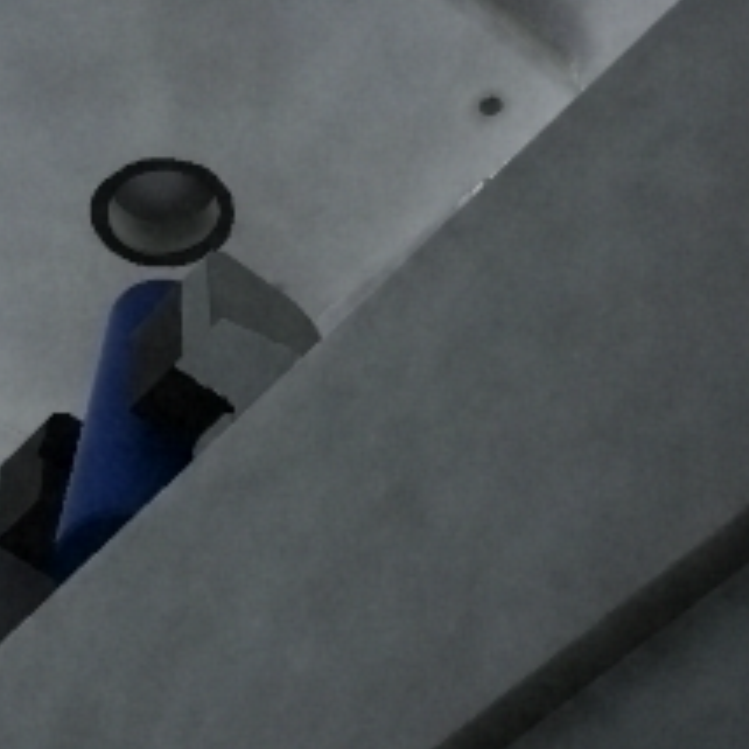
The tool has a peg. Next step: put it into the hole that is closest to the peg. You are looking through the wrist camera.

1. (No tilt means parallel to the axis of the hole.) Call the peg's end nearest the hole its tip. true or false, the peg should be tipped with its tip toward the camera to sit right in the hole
true
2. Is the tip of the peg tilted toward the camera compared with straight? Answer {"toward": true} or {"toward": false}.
{"toward": false}
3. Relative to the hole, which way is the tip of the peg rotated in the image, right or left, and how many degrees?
Right, 5 degrees
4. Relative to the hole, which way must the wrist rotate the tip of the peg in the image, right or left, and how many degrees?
Left, 5 degrees
